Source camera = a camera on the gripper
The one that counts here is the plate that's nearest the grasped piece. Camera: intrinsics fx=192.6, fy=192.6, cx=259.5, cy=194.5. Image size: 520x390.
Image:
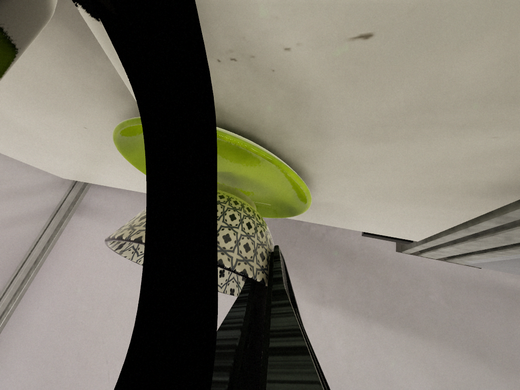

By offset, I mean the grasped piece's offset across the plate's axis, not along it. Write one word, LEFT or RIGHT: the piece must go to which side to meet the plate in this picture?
LEFT
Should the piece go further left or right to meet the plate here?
left
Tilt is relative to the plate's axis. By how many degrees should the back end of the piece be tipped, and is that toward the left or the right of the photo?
4°, toward the right.
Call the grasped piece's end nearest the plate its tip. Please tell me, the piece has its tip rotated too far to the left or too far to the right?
Too far to the right.
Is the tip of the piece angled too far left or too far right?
Too far right
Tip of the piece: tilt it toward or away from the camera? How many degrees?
Toward, 14°
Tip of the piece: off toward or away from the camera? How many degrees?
Away, 14°
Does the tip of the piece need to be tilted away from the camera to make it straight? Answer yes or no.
no
